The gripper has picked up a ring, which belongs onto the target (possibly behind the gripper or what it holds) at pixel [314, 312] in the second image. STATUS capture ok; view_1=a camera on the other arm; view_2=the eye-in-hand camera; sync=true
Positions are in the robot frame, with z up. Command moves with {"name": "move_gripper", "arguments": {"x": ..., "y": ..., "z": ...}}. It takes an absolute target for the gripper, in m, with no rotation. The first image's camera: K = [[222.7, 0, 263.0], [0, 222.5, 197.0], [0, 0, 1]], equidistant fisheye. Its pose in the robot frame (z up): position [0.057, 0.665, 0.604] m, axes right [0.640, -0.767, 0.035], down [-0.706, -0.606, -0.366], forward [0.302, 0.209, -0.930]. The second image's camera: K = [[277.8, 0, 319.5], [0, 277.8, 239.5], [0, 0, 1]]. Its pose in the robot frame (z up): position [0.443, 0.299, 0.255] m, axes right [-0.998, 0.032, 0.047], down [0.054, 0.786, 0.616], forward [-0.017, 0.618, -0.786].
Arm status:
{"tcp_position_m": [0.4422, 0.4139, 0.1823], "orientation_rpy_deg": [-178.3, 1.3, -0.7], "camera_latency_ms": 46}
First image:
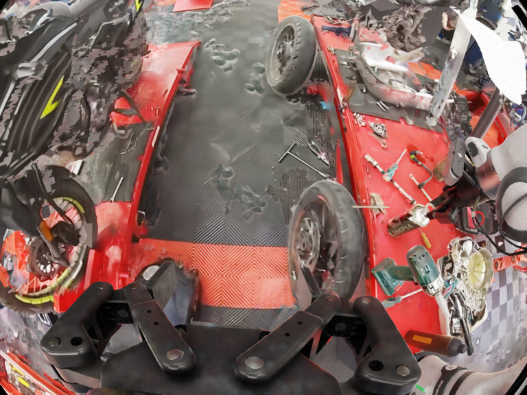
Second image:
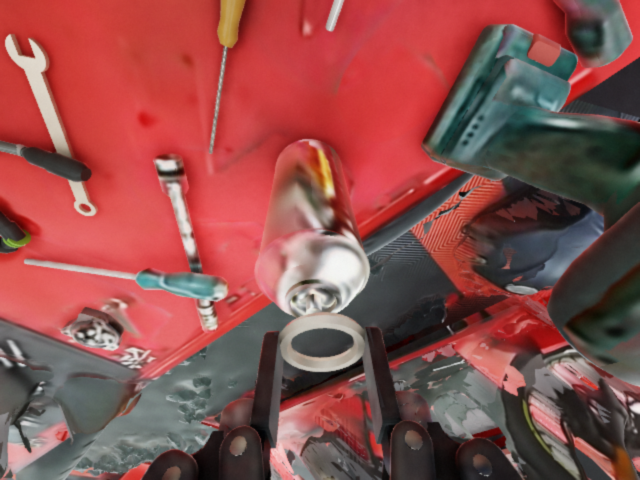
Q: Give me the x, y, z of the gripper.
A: [0.4422, 0.4139, 0.1823]
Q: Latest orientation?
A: [-178.3, 1.3, -0.7]
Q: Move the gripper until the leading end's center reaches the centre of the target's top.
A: {"name": "move_gripper", "arguments": {"x": 0.4456, "y": 0.4131, "z": 0.1677}}
